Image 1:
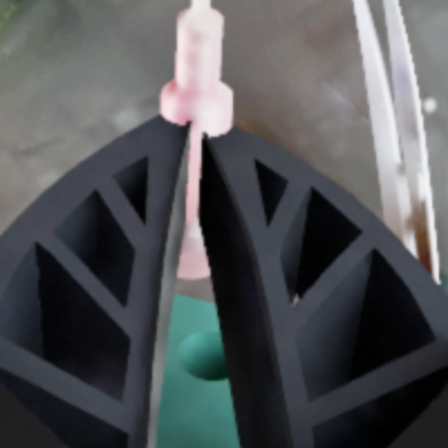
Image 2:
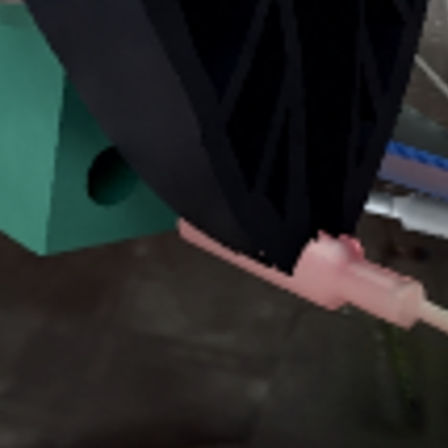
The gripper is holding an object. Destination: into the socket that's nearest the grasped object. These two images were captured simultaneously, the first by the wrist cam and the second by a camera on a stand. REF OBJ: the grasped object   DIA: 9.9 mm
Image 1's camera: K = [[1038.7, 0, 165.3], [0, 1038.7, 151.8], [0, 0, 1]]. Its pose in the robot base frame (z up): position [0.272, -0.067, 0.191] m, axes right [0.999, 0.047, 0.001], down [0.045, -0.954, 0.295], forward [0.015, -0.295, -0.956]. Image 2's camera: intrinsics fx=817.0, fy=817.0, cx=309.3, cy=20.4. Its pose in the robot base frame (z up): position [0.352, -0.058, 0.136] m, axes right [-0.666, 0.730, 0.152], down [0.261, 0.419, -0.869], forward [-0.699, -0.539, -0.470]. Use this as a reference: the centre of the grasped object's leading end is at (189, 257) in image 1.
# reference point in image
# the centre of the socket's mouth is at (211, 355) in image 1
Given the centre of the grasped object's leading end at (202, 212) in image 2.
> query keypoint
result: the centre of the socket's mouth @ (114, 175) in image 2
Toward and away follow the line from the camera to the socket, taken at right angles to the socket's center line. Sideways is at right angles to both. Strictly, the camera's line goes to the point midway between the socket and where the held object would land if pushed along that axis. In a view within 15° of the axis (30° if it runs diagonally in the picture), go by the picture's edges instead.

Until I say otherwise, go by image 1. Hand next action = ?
Move the object 4.6 mm to the right and 3.0 mm nearer to the camera. Then push it straight in.

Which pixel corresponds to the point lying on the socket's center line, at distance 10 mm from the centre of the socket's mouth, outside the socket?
(215, 309)

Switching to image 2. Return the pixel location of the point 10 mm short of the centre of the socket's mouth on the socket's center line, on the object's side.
(150, 192)

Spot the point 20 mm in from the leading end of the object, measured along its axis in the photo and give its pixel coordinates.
(294, 253)

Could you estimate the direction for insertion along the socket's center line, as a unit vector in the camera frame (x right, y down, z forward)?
[-0.74, -0.15, 0.65]

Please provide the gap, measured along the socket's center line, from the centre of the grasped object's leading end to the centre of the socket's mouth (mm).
17.3 mm

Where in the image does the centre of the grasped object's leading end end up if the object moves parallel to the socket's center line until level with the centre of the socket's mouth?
(137, 182)

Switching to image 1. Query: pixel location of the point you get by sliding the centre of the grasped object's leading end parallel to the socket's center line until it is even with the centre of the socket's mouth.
(183, 339)

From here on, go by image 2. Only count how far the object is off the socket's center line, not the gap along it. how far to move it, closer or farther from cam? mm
closer, 5.5 mm

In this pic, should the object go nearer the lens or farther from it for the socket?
Nearer
